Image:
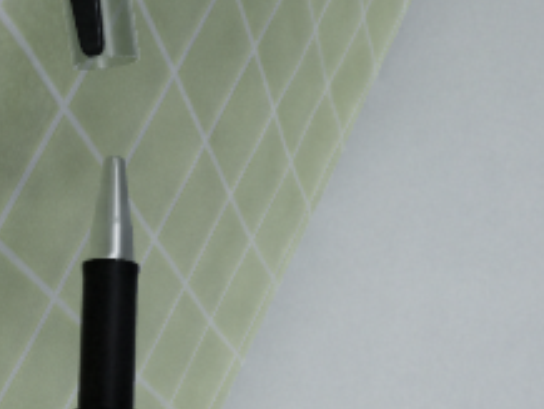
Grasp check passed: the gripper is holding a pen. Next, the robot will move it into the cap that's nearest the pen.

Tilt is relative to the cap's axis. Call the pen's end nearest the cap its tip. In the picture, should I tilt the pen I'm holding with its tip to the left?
Yes
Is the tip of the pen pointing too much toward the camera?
No
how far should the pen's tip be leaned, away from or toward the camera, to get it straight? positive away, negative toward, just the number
-16°
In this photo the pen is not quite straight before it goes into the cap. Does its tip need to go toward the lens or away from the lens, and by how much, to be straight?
Toward the lens, 16°
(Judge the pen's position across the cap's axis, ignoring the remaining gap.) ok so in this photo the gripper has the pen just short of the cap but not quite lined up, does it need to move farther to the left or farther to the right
farther to the right
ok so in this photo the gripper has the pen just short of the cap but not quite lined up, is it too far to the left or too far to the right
too far to the left
